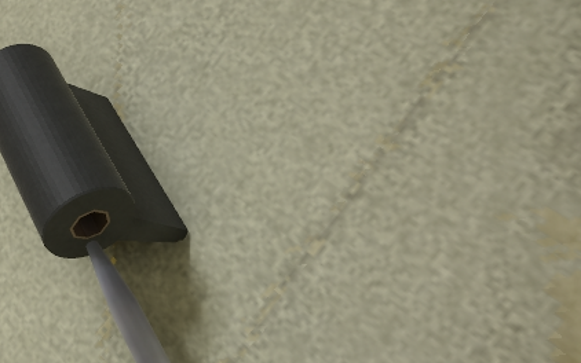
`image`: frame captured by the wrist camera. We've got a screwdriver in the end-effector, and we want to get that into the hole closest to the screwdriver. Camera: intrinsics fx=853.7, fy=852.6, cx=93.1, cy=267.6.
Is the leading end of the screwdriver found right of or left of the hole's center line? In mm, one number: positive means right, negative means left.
-1.6

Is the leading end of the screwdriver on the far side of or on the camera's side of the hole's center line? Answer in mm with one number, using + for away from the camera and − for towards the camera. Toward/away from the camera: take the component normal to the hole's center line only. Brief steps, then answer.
Leading end at (91, 243), hole at (90, 225)
Gap along the axis ≈ 1.6 mm
Pushed straight in, it lands at (88, 238)
Its miss has a component of 10.7 px away from the camera
Scale that way ≈ 2.75 px/mm
Offset = 10.7 / 2.75 = 3.9 mm
Final answer: +3.9

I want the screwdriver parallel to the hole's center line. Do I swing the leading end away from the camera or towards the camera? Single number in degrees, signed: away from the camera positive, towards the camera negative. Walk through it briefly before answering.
If it were straight, the screwdriver would be seen about 55° from end-on
It's seen about 55° from end-on
Its back end leans 55 - 55 = 0°
Final answer: 0
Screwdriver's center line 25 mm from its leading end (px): (137, 336)
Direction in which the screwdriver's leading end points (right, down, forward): [-0.37, -0.75, 0.55]
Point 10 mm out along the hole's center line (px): (108, 260)
